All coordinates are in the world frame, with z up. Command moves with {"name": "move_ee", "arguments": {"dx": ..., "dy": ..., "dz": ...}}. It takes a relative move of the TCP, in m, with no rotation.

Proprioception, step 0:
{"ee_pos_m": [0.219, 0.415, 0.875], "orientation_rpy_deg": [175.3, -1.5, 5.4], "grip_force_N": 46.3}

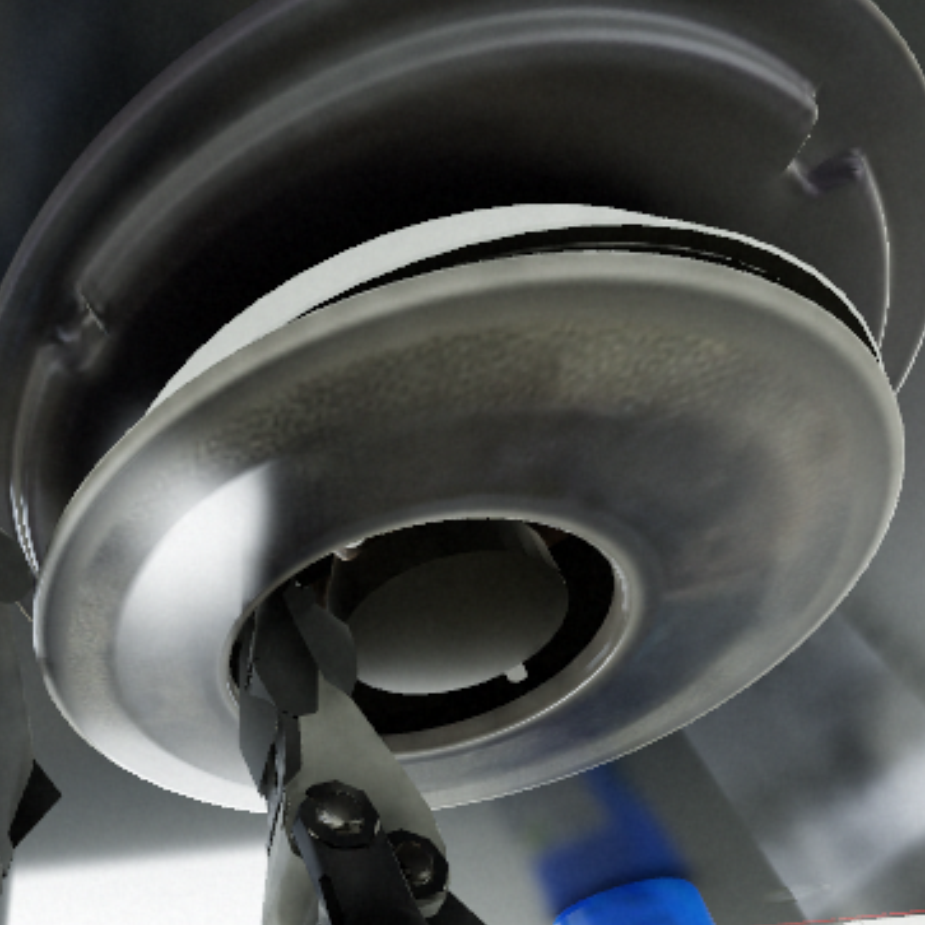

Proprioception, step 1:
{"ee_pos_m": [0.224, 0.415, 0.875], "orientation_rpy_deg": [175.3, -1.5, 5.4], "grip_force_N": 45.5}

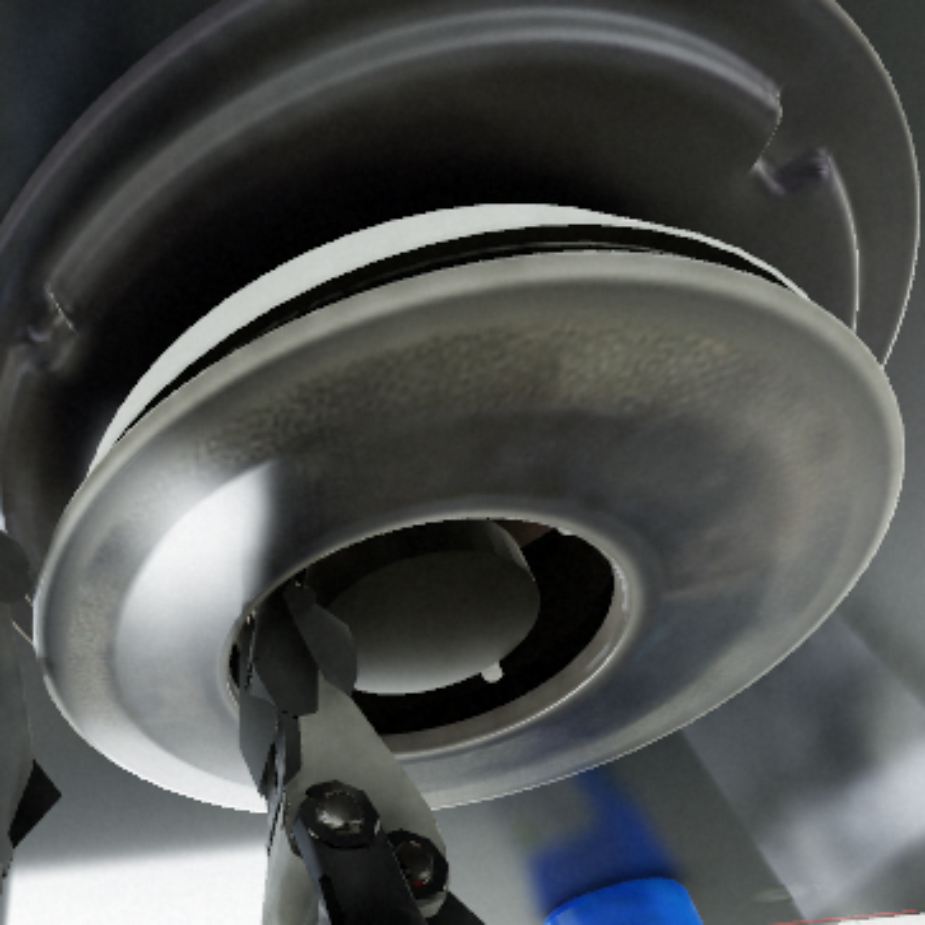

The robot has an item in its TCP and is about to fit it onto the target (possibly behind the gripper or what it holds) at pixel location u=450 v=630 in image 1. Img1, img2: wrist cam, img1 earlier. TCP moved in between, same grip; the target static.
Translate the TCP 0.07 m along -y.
{"name": "move_ee", "arguments": {"dx": 0.000, "dy": -0.070, "dz": 0.000}}

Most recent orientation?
[175.3, -1.5, 5.4]
